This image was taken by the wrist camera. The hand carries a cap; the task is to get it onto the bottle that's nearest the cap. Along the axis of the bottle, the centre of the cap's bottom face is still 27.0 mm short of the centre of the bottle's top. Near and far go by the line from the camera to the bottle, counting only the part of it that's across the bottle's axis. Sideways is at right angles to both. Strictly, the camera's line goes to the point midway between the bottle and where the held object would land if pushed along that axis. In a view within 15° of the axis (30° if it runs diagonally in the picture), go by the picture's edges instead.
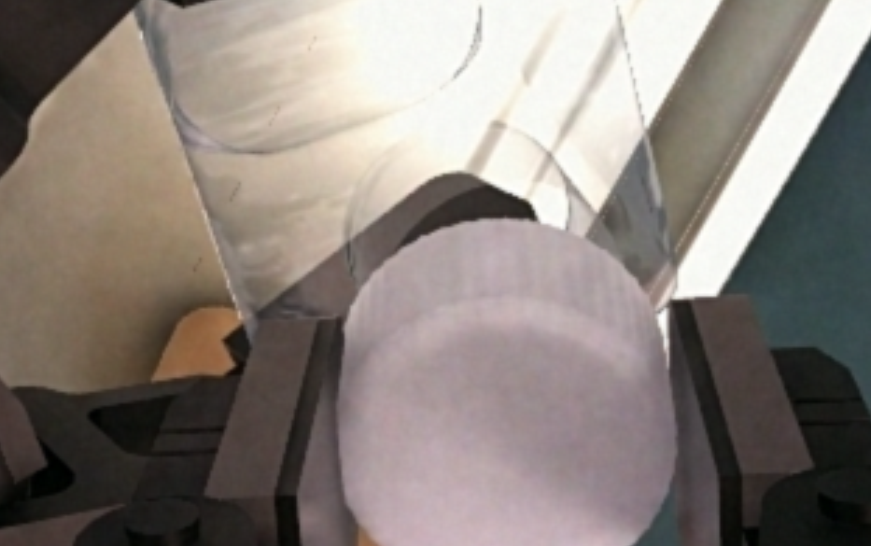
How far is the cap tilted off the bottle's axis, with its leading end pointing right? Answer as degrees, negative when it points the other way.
13.8
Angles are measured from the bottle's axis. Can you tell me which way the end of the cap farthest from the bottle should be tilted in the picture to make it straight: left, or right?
Right
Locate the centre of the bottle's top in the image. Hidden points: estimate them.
(456, 226)
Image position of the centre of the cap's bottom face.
(501, 363)
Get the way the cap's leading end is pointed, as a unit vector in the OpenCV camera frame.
[0.04, -0.39, 0.92]
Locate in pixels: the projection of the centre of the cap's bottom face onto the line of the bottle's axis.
(535, 354)
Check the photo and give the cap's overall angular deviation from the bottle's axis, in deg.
15.6°
